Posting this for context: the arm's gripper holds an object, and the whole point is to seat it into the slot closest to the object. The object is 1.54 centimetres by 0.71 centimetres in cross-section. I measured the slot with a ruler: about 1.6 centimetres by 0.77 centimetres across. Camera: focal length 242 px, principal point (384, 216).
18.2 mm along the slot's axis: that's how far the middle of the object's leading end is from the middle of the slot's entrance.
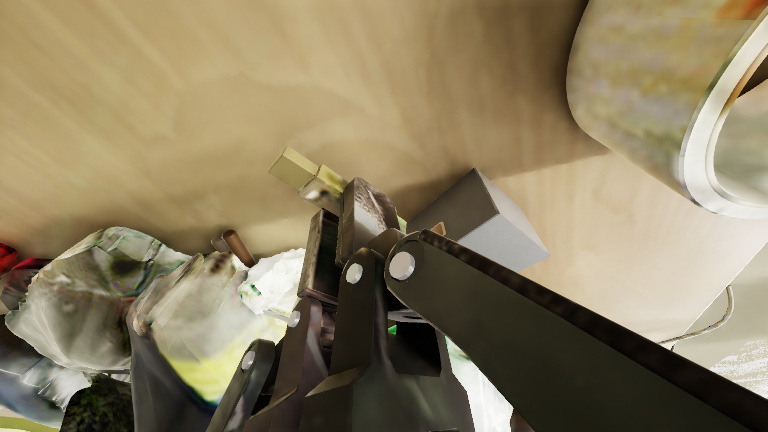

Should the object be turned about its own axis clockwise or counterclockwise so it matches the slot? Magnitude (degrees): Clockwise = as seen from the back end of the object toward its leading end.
Counterclockwise, 13°
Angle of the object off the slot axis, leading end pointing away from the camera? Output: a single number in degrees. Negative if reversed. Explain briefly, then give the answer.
If it were straight, the object would be seen about 62° from end-on
It's seen about 55° from end-on
Its back end leans 62 - 55 = 7° towards the camera, so its leading end points away from the camera
So: 7
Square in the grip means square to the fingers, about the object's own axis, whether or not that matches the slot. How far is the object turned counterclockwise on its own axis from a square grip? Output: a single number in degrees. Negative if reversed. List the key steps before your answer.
Across its leading end, its midline runs from (393, 239) to (394, 226)
Square in the fingers, that would run from (394, 238) to (392, 227)
So it's rolled about 15° clockwise
So: -15
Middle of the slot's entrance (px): (429, 237)
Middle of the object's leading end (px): (393, 233)
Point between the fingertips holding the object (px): (353, 205)
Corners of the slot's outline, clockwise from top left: (417, 240), (440, 222), (443, 234), (418, 252)
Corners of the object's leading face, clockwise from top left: (382, 231), (406, 220), (406, 234), (381, 244)
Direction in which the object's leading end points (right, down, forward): [0.71, 0.47, 0.52]
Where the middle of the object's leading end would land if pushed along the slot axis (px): (422, 250)
